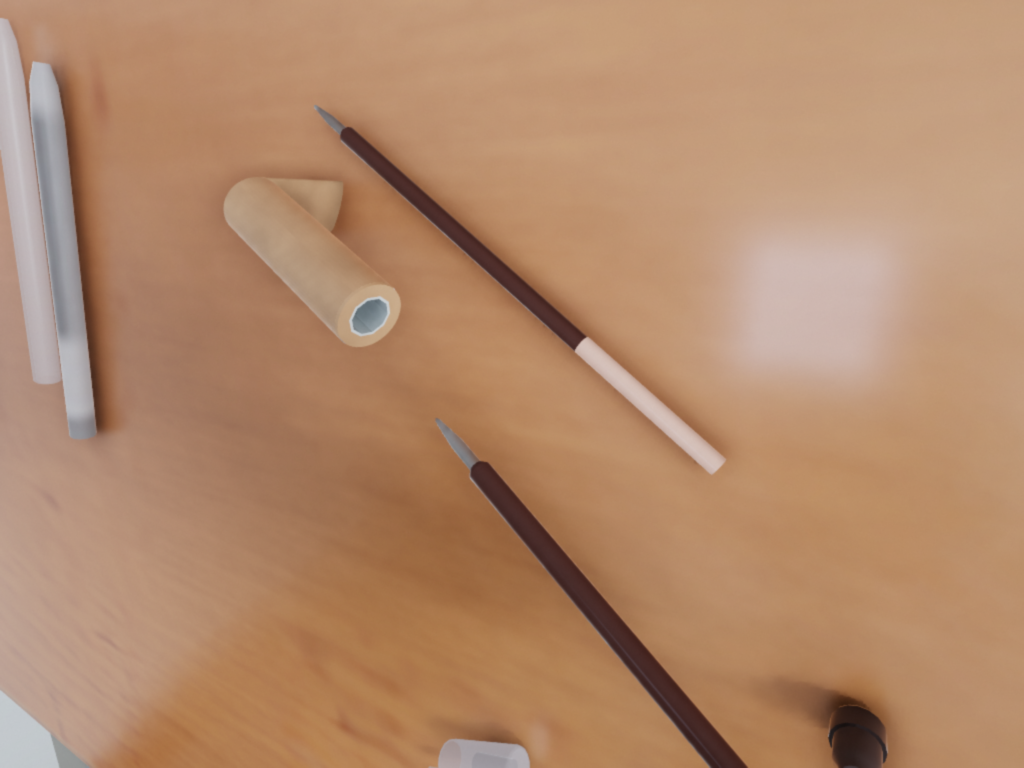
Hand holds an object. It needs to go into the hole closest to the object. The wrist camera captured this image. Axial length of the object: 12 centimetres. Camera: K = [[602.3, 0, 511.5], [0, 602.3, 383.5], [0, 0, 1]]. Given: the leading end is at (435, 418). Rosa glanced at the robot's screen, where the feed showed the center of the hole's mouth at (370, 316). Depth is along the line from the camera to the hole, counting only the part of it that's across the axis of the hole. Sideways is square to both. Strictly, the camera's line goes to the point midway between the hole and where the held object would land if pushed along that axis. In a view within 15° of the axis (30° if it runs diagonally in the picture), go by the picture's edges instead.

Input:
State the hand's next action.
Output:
Tilt the object's rear end 5° up in the image and 9° towards the camera, pivoting on its leading end. Shift the object 4.6 mm up in the image and 6.3 mm towards the camera. Then slide it straight in.
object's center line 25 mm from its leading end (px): (531, 532)
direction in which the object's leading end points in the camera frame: [-0.64, -0.69, 0.35]
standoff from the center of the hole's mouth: 20.6 mm
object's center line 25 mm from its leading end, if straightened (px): (536, 519)
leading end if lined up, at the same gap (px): (440, 383)
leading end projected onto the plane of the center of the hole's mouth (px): (368, 351)
